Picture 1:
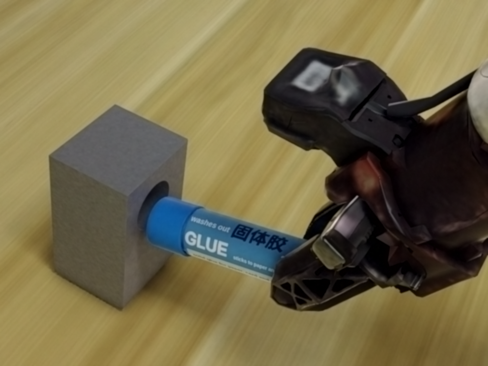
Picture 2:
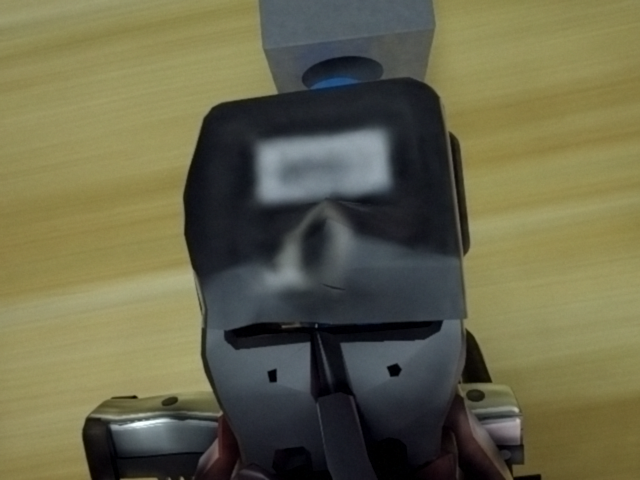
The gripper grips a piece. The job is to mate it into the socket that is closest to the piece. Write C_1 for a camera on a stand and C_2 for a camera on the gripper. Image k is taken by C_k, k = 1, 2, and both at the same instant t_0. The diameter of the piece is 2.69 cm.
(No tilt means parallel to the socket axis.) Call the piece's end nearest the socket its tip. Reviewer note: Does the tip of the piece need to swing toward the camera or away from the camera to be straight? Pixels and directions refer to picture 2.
The tip needs to swing 14° toward the camera.
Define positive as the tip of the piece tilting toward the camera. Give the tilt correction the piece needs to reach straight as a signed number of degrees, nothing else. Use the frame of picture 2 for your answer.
14
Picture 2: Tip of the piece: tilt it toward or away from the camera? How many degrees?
Toward, 14°
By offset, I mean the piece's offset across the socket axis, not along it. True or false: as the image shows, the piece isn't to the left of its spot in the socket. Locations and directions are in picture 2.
False
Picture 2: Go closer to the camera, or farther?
Closer.
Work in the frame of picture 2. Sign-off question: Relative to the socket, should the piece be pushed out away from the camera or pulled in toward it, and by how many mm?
In toward the camera, 5 mm
